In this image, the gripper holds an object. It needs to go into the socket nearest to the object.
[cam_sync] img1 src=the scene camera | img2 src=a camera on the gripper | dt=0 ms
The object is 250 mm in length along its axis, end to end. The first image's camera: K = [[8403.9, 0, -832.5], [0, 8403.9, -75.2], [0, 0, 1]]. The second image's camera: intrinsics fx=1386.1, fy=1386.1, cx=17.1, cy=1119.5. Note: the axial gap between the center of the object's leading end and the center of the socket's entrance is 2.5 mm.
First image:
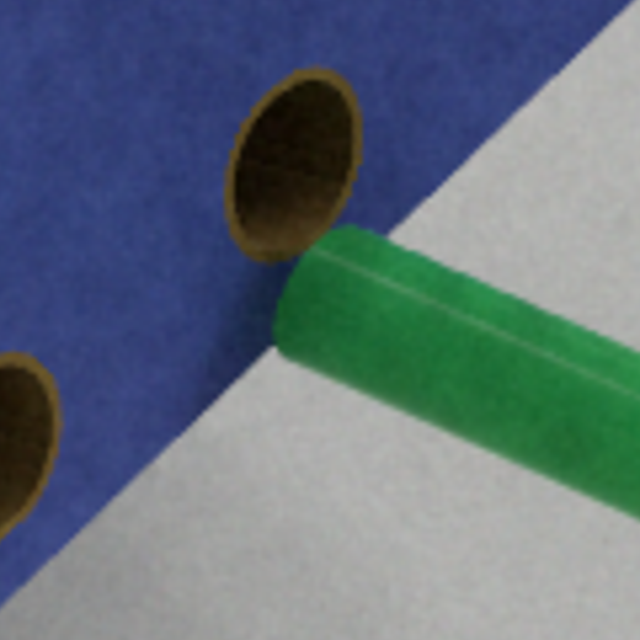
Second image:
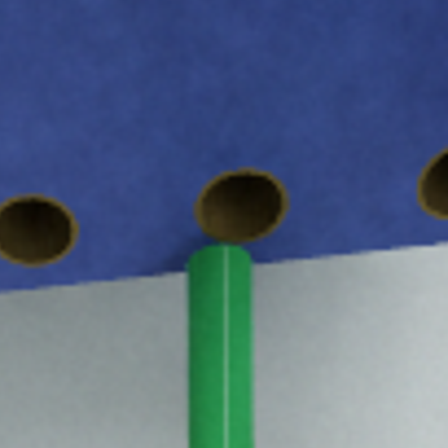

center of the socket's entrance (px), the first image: (294, 165)
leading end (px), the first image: (323, 294)
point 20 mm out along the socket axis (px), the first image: (591, 243)
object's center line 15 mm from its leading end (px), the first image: (548, 399)
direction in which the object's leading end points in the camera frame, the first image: [-0.71, -0.34, 0.61]
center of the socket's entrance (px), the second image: (241, 207)
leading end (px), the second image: (219, 266)
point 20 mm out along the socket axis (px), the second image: (244, 331)
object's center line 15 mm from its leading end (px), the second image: (218, 372)
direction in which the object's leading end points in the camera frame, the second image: [0.02, -0.99, 0.11]
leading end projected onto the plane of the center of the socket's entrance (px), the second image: (219, 251)
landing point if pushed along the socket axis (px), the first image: (287, 284)

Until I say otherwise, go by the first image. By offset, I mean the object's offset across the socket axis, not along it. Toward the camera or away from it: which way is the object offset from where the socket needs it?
Away

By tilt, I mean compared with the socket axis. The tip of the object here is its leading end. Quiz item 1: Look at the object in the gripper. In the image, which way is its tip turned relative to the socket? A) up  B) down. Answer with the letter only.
A

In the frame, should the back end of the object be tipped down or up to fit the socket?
up

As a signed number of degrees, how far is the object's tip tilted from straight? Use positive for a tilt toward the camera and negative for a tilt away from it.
+6°

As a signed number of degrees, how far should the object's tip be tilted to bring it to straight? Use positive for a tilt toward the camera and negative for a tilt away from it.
-6°

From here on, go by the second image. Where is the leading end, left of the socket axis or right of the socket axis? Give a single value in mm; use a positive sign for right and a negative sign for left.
-3.0
